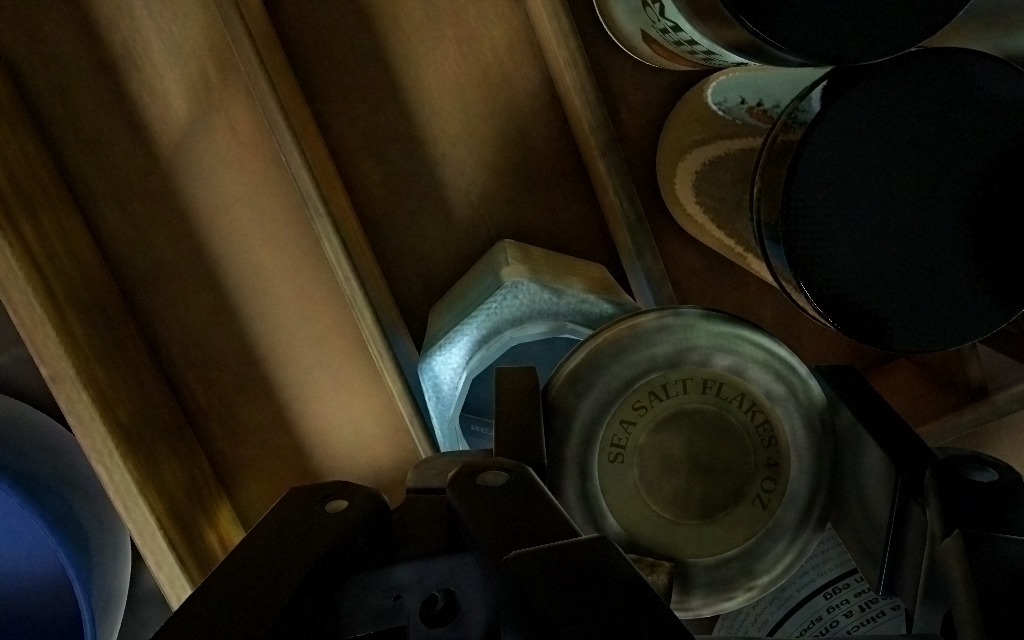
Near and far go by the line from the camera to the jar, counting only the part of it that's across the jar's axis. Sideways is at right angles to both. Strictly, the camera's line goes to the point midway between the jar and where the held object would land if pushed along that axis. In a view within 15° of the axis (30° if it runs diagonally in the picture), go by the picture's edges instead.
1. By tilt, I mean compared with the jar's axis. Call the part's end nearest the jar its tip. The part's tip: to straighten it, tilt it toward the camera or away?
Toward, by 9°.
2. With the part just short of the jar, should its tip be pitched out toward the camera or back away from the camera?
Out toward the camera
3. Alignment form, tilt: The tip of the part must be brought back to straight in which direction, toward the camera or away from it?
The tip must be brought back 9° toward the camera.
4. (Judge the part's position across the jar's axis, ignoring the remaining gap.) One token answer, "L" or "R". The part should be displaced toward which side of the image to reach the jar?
L
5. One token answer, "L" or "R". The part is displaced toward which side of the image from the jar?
R
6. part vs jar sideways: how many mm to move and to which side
17.6 mm, left
